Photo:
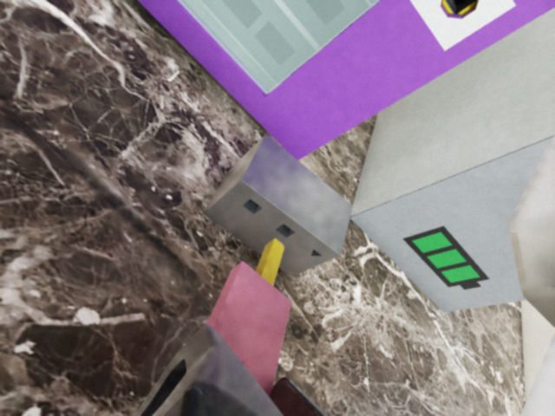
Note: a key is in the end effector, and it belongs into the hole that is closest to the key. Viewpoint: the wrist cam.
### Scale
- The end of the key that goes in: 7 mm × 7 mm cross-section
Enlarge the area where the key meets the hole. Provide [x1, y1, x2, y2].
[200, 160, 340, 300]
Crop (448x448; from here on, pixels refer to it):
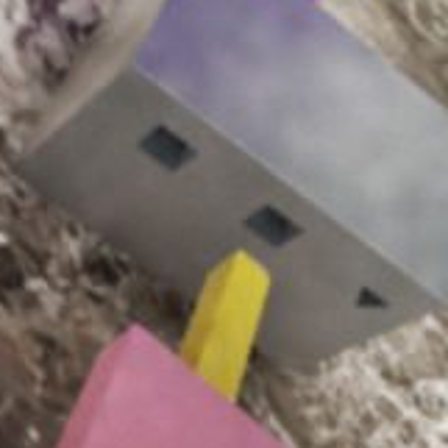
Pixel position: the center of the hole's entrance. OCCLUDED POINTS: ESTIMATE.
(271, 226)
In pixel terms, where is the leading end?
(242, 266)
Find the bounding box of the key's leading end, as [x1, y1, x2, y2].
[216, 243, 268, 288]
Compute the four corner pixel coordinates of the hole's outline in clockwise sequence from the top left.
(239, 221), (267, 204), (304, 232), (276, 248)
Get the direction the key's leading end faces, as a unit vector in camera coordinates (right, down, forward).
[0.19, -0.50, 0.85]
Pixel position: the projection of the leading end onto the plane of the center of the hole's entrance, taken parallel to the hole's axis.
(267, 203)
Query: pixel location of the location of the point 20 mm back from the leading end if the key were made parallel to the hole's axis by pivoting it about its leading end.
(199, 374)
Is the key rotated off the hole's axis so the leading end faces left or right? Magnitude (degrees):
2° left
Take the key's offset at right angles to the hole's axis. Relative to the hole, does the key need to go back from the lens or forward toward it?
Back from the lens, 5.3 mm.
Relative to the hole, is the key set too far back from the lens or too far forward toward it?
Too far forward toward the lens, 5.3 mm.
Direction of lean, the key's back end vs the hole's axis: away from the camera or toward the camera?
Toward
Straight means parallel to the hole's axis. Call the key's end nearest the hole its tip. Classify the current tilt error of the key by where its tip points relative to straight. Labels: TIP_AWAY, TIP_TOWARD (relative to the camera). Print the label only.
TIP_AWAY
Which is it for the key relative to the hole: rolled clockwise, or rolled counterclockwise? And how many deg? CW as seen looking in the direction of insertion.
1° clockwise
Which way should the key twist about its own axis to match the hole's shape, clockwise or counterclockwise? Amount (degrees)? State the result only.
1° counterclockwise
